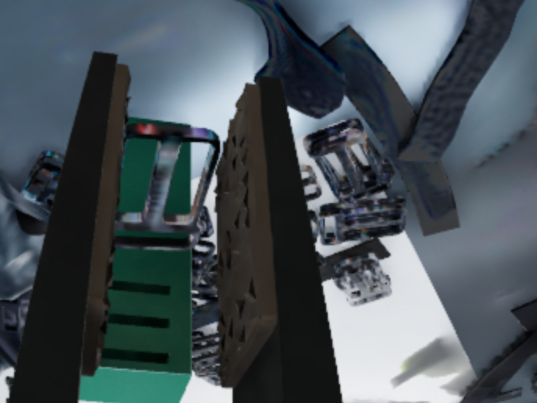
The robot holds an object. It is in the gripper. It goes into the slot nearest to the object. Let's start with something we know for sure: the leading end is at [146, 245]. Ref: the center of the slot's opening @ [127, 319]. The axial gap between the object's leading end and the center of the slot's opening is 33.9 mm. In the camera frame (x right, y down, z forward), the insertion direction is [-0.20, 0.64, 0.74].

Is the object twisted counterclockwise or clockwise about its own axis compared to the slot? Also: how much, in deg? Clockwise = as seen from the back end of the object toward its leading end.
5 degrees counterclockwise
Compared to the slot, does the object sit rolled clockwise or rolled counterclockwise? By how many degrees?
5 degrees counterclockwise
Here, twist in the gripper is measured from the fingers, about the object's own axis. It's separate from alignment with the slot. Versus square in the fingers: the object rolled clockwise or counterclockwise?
counterclockwise
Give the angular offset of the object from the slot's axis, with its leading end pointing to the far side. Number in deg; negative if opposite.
-1
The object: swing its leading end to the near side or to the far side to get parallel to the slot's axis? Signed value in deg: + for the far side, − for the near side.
1
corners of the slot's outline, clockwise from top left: [85, 310], [169, 318], [169, 328], [84, 320]
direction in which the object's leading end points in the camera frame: [-0.20, 0.65, 0.73]
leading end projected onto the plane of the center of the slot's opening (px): [131, 319]
